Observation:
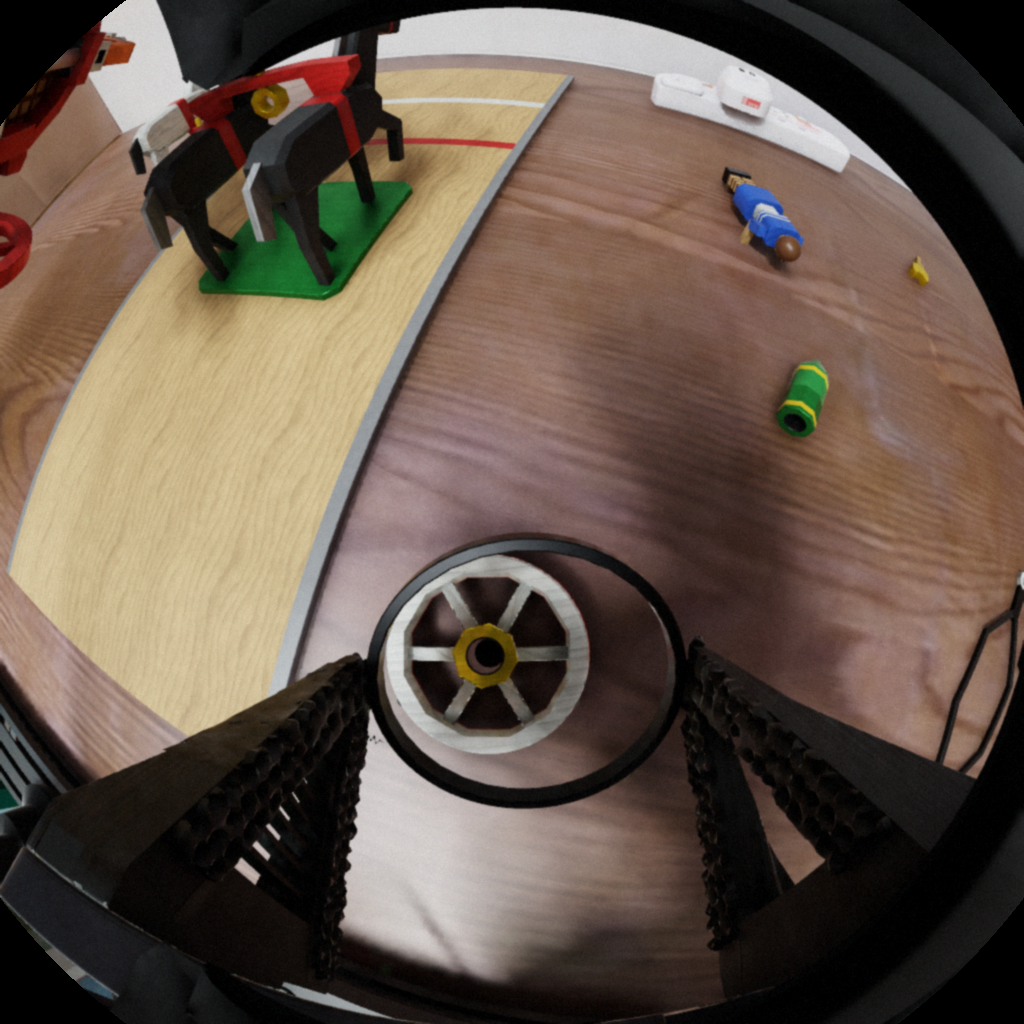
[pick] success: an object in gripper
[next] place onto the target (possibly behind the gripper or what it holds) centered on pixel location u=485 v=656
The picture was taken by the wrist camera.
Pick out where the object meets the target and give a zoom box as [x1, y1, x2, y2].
[310, 420, 770, 880]
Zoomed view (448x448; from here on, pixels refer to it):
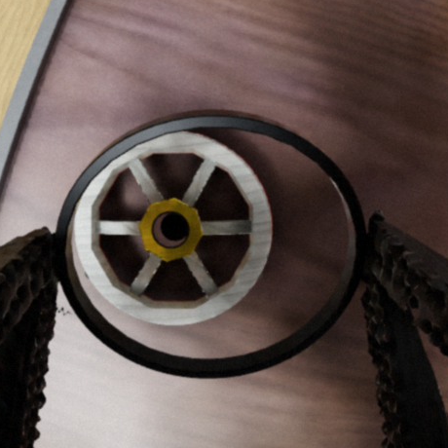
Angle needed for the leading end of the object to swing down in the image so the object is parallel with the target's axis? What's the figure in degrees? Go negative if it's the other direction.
+25
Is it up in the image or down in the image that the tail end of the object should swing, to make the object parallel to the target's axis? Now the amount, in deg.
up, 25°
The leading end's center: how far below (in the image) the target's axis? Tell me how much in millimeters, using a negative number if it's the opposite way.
+4.9
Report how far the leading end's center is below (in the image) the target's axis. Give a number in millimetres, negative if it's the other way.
+4.9
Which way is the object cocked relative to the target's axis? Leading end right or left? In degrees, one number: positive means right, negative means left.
0
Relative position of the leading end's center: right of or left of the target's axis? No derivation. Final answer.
right
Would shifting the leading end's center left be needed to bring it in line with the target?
yes
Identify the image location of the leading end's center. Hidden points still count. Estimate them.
(211, 258)
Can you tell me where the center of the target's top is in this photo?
(170, 230)
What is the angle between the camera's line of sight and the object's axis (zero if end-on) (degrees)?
31°
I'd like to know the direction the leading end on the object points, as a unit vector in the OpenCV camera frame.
[0.00, -0.15, 0.99]
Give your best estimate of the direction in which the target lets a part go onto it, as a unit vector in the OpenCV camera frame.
[0.01, 0.27, 0.96]
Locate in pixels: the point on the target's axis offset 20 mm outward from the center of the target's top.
(165, 234)
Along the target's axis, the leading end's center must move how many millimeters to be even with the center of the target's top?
Hard to tell from nearly end-on: about 22 to 37 mm. A look from the side would settle it.
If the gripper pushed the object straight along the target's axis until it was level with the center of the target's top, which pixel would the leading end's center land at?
(208, 246)
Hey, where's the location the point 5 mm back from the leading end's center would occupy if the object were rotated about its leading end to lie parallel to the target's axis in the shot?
(211, 260)
